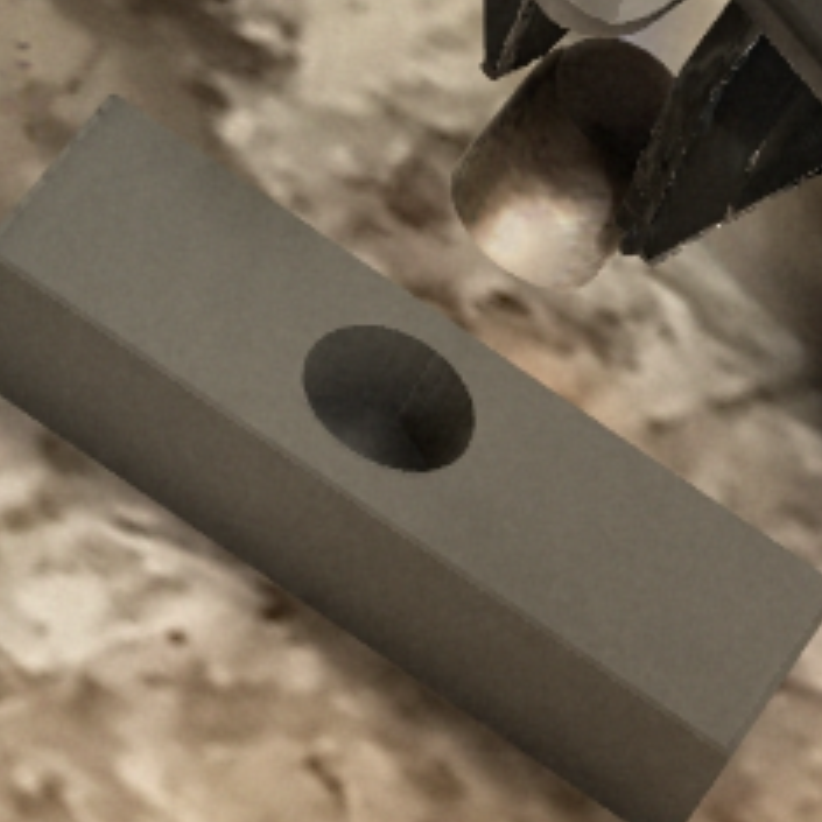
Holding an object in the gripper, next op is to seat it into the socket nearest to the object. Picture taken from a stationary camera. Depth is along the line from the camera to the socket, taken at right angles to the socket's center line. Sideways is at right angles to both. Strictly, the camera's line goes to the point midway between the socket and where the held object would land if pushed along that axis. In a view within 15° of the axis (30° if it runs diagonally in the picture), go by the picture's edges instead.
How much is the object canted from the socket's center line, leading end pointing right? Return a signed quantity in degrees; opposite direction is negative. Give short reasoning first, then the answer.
Leading end at (530, 214)
10 mm back along its center line: (587, 146)
If it were straight, that would be at (577, 141)
The difference has a component of 11.9 px right
At about 11.22 px/mm, that's 11.9 / 11.22 = 1.1 mm
Its top leans asin(1.1 / 10) = 6° that way, so its leading end points left
So: -6
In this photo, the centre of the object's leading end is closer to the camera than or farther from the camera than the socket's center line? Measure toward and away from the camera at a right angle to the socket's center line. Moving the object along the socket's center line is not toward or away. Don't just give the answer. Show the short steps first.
Leading end at (530, 214), socket at (390, 397)
Gap along the axis ≈ 34.9 mm
Pushed straight in, it lands at (374, 464)
Its miss has a component of 65.3 px closer to the camera
Scale that way ≈ 7.06 px/mm
Offset = 65.3 / 7.06 = 9.2 mm
So: closer
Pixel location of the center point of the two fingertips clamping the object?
(573, 156)
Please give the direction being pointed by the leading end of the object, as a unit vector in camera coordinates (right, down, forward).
[-0.50, 0.60, 0.62]
